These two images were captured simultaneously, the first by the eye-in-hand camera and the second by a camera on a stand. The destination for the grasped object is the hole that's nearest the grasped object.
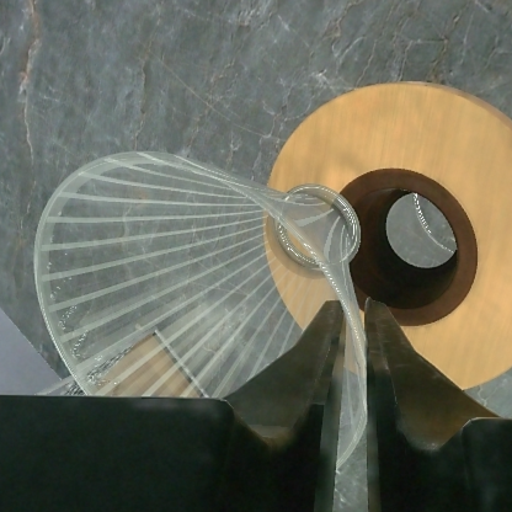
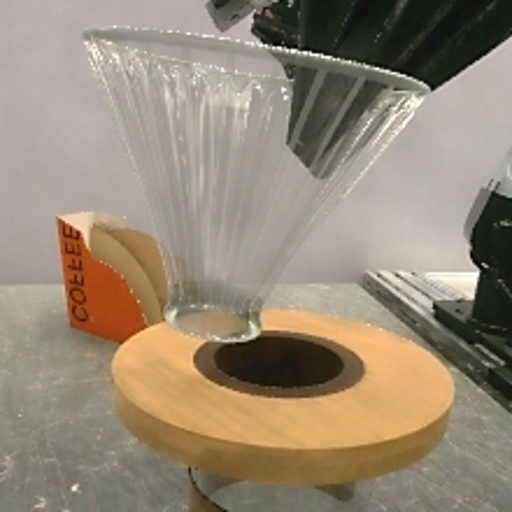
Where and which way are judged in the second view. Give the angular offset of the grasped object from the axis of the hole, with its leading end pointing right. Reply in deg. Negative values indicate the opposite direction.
-8
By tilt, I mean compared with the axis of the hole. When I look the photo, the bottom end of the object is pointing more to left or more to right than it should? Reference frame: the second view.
left
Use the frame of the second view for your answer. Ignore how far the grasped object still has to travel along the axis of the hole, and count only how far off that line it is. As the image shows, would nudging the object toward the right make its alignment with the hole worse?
No
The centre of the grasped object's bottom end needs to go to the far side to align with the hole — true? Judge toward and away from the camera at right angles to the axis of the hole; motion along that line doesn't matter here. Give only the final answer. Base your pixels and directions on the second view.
Yes
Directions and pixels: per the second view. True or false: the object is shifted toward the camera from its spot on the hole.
True
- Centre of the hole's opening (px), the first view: [395, 250]
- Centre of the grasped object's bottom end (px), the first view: [318, 227]
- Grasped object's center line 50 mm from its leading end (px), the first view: [247, 290]
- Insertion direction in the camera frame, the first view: [0.45, -0.31, 0.84]
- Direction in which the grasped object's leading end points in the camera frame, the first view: [0.37, -0.42, 0.83]
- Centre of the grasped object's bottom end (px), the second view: [212, 323]
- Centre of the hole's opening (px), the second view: [277, 359]
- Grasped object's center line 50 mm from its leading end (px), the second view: [237, 170]
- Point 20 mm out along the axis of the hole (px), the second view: [281, 306]
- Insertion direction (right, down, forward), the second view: [-0.02, 0.93, 0.37]
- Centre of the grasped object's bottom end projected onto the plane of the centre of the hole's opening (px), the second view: [211, 368]
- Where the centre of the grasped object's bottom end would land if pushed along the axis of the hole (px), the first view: [339, 216]
